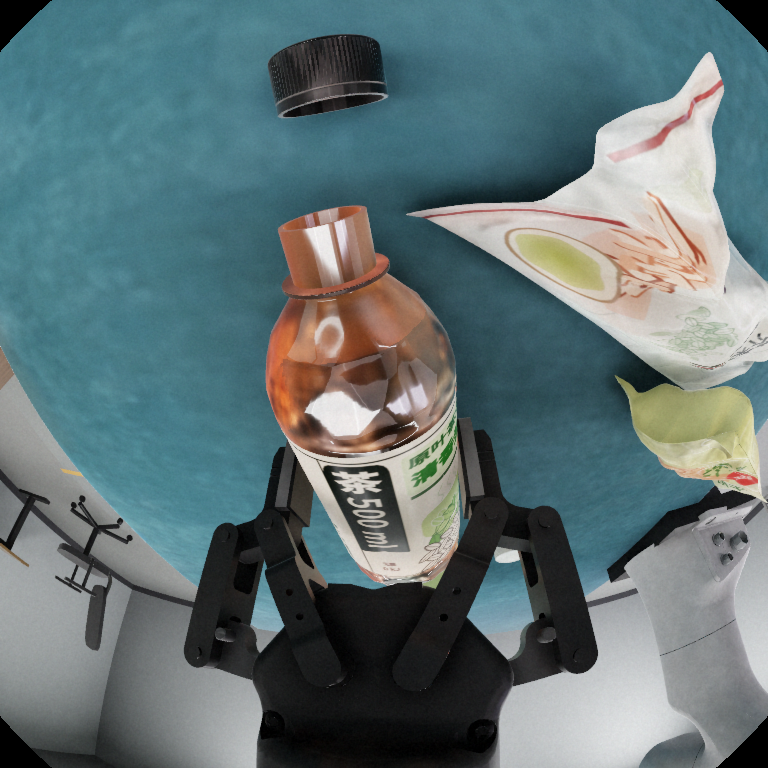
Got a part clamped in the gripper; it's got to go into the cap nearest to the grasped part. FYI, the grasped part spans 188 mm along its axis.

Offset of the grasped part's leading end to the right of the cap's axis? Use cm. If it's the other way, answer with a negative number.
-0.9
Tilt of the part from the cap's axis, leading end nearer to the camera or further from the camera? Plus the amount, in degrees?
0°
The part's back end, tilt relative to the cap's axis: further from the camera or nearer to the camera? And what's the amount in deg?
0°
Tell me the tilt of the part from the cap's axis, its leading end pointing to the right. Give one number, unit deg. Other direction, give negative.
-1
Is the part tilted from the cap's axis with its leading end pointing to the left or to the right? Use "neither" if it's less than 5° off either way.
neither
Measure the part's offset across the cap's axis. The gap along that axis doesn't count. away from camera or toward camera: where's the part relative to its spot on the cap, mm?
toward camera, 4 mm
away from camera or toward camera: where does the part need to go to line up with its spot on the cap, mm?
away from camera, 4 mm
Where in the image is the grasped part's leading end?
[321, 217]
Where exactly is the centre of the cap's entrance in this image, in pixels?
[333, 105]
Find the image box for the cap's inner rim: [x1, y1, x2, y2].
[282, 94, 383, 117]
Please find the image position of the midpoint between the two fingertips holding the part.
[380, 439]
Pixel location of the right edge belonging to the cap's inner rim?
[383, 97]
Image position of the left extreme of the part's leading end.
[278, 228]
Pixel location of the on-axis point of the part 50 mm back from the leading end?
[357, 361]
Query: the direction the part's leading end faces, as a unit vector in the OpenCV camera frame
[-0.16, -0.76, -0.62]
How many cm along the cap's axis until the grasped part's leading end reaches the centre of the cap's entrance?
3.1 cm
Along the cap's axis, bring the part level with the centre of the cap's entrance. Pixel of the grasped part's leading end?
[298, 110]
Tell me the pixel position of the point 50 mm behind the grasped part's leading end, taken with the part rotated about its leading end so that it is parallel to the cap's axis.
[355, 362]
